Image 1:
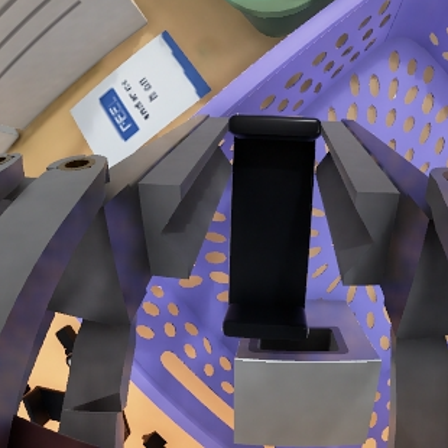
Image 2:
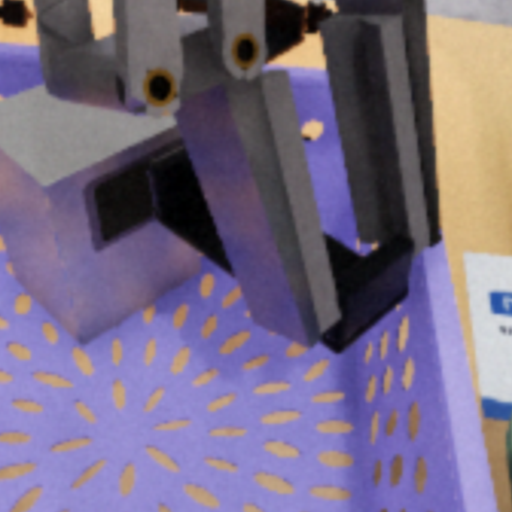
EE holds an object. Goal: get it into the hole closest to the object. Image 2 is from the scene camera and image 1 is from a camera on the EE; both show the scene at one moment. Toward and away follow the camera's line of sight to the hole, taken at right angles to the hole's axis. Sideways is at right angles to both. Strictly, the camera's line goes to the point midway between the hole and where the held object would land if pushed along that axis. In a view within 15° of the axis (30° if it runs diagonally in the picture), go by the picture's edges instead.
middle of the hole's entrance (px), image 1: (297,338)
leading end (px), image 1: (265,327)
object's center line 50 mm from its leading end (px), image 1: (272,194)
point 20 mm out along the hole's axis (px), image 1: (300,292)
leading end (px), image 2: (188,171)
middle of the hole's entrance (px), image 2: (140,194)
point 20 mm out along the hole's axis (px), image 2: (182,228)
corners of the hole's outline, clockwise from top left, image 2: (93,187), (178,145), (181,199), (102,243)
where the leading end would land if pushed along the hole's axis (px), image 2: (172,159)
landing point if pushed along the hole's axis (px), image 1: (264,345)

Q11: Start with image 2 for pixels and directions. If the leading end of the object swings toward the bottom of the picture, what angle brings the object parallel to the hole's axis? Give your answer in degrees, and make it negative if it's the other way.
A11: -2

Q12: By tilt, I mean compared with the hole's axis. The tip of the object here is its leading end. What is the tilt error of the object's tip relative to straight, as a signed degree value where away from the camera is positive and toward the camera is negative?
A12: +4°

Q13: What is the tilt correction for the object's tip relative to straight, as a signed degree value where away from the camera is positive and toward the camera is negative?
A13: -4°

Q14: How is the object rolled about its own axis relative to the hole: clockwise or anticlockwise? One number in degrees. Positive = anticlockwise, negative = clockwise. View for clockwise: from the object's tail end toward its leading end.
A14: 1

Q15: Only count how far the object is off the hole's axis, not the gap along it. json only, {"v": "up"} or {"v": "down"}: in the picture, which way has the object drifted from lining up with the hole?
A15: {"v": "up"}
